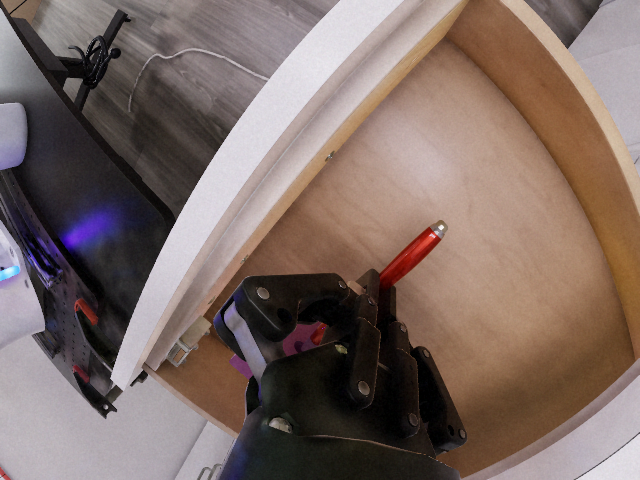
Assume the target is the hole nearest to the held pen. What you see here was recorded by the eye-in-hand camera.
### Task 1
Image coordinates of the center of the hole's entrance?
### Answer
(301, 348)
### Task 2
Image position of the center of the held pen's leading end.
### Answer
(302, 350)
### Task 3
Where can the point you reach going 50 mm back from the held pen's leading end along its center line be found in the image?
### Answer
(348, 312)
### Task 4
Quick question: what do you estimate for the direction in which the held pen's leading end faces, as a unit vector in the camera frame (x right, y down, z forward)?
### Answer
[-0.64, 0.68, 0.36]
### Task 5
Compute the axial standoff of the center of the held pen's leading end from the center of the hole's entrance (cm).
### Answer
0.26 cm
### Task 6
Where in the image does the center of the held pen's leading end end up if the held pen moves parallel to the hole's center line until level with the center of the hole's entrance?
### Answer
(300, 351)
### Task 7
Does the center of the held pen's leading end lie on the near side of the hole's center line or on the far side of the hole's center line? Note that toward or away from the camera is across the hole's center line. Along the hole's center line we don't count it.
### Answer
Near side
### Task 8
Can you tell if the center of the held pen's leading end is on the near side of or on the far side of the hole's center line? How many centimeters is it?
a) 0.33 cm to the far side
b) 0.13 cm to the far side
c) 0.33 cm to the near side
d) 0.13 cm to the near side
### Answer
c
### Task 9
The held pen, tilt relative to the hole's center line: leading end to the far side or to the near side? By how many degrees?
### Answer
0°
